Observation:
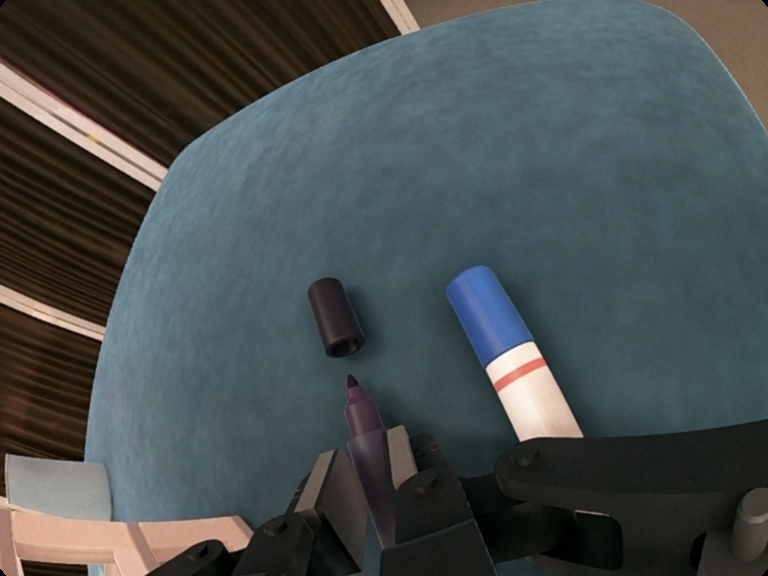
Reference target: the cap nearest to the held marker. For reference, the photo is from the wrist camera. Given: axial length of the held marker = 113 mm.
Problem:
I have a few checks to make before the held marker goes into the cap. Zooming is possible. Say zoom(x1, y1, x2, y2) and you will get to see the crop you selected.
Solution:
zoom(290, 300, 430, 440)
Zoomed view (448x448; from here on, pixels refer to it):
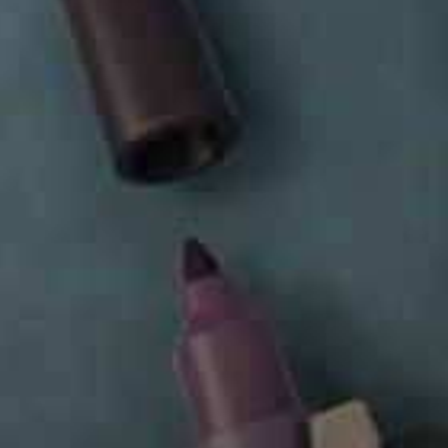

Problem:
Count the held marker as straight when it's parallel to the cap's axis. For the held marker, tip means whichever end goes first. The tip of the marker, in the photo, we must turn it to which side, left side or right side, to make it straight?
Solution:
left

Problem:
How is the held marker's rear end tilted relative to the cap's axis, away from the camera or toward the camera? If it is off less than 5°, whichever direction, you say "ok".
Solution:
ok

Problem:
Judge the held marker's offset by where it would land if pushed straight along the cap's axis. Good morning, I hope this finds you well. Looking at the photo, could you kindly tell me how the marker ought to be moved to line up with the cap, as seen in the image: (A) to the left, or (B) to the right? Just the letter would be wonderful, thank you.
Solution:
B

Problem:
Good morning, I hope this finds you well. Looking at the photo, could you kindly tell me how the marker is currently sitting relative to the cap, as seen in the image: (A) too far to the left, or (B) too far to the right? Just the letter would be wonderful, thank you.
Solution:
A

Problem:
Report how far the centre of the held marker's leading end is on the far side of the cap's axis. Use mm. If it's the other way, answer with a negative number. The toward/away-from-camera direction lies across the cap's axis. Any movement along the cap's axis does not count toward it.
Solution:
-3.4

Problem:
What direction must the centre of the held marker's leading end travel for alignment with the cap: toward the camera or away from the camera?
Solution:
away

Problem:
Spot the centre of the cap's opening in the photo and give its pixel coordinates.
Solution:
(178, 151)

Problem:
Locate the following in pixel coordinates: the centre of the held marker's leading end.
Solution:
(190, 239)

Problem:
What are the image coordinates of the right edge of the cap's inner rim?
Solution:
(224, 134)

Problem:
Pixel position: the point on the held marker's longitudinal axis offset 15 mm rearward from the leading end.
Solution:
(226, 353)

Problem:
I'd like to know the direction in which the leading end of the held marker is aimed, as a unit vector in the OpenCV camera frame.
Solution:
[-0.32, -0.74, 0.59]

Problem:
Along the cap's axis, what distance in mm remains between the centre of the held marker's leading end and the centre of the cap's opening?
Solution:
13.4 mm

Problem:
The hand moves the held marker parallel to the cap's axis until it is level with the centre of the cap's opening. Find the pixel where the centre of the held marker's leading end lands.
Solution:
(155, 147)

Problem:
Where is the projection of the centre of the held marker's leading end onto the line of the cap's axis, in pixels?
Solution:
(213, 242)

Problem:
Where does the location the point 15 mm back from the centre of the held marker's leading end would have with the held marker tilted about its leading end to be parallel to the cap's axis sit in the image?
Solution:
(233, 352)
